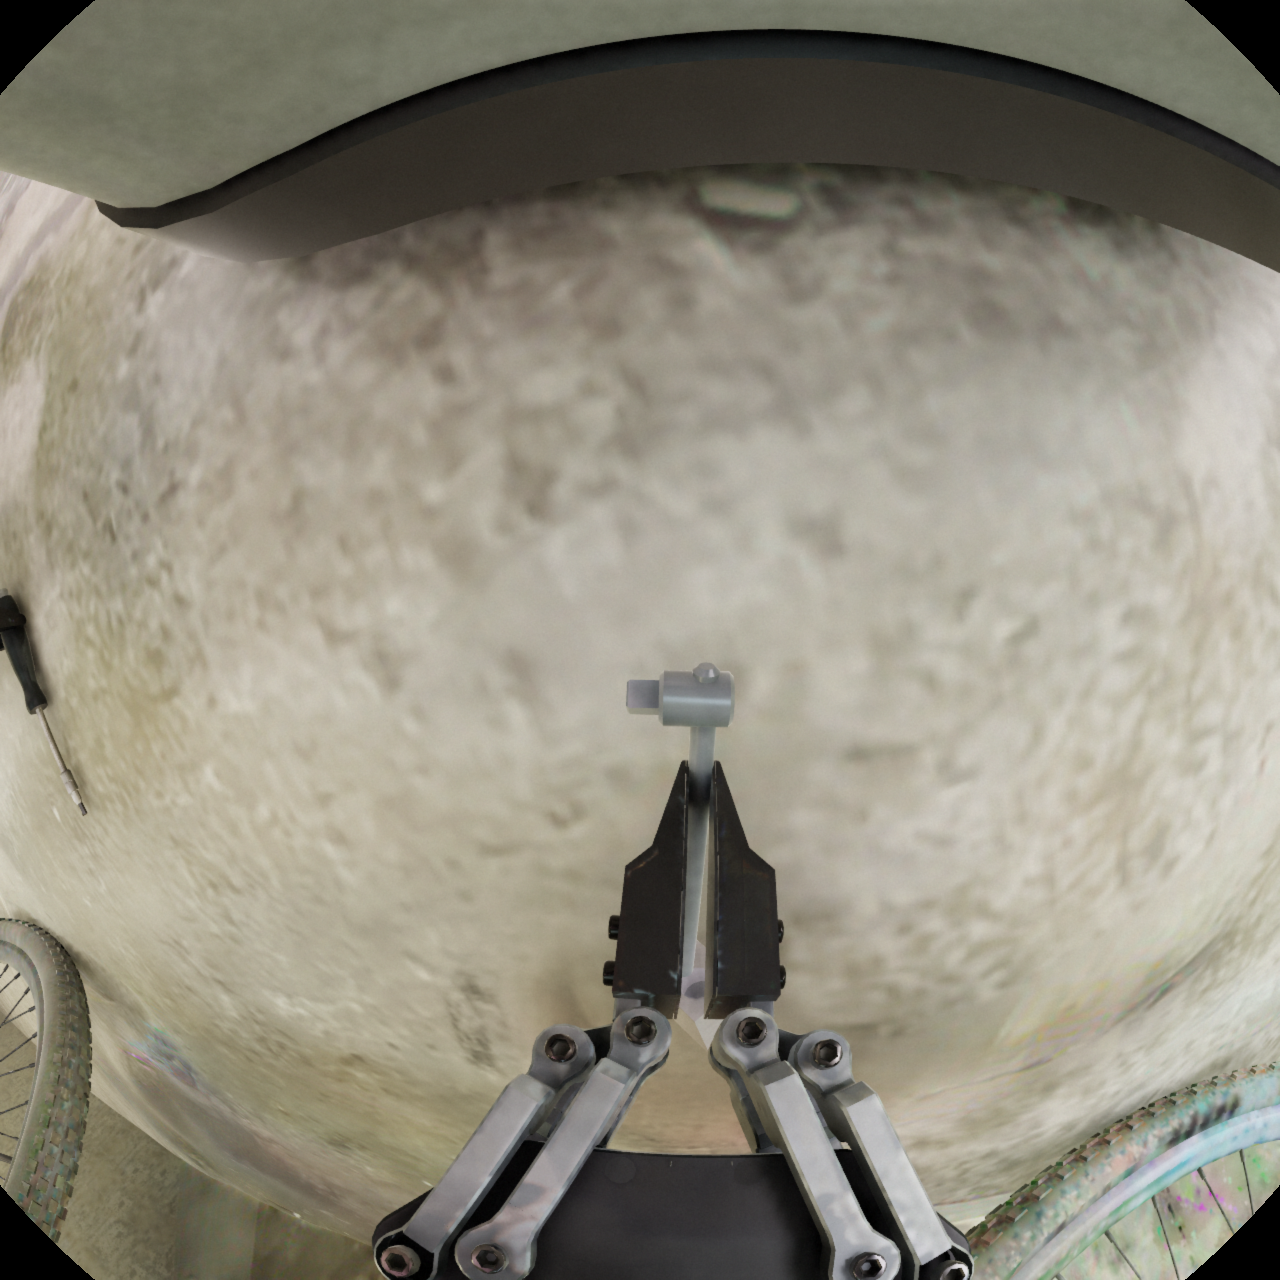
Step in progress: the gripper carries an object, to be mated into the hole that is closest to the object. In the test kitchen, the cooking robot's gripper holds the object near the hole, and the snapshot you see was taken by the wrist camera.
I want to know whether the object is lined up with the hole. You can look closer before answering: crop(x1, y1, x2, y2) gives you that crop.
crop(620, 910, 740, 1030)
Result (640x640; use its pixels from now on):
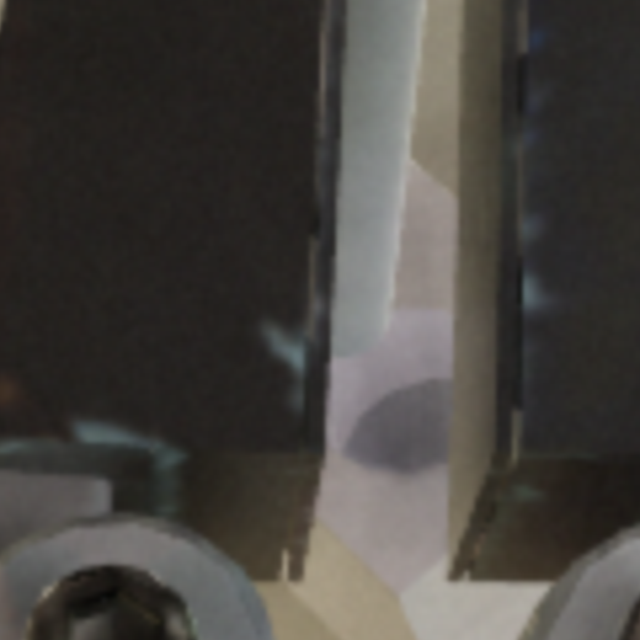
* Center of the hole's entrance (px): (407, 389)
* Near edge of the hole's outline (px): (439, 466)
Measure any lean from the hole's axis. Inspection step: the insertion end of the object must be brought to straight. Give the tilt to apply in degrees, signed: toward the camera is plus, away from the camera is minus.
-2°
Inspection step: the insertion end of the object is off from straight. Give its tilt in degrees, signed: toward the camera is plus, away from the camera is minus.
2°
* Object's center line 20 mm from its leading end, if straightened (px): (276, 176)
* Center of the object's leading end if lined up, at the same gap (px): (401, 373)
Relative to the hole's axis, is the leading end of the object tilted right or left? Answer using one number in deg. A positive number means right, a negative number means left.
-14
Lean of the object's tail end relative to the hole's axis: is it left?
No
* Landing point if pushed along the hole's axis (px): (346, 345)
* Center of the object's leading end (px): (339, 329)
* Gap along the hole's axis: 2 mm
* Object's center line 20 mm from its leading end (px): (357, 142)
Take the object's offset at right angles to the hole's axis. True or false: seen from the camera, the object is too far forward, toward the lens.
False
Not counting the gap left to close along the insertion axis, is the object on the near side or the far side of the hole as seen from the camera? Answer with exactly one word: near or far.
far
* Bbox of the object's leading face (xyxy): [291, 291, 387, 367]
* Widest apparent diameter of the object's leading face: 98 px
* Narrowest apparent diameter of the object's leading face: 76 px
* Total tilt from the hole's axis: 15 degrees
